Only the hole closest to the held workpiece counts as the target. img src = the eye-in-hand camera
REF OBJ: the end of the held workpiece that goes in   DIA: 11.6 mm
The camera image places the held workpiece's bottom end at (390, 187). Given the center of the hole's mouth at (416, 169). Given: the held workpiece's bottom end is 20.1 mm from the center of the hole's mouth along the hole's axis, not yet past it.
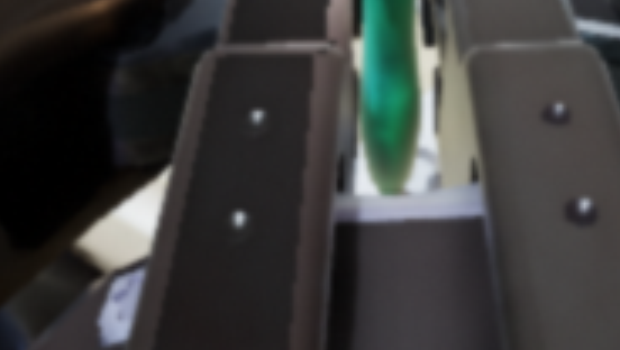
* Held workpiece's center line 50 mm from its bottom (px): (390, 77)
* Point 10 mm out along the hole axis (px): (417, 160)
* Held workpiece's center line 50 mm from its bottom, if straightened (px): (391, 132)
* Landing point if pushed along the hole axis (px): (390, 203)
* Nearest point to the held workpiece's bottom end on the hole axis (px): (419, 150)
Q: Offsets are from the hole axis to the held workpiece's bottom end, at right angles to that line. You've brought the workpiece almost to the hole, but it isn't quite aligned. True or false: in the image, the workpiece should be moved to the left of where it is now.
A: False
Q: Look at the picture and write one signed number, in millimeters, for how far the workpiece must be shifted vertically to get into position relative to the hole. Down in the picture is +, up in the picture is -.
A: -9.2 mm
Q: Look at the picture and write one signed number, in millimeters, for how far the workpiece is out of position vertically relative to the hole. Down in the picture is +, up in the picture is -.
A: +9.2 mm
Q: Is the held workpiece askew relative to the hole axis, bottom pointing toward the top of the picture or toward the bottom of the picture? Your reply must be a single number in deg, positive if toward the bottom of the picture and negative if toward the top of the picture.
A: 13.6
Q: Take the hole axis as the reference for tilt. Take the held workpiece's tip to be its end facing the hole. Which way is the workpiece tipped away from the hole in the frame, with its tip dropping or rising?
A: dropping
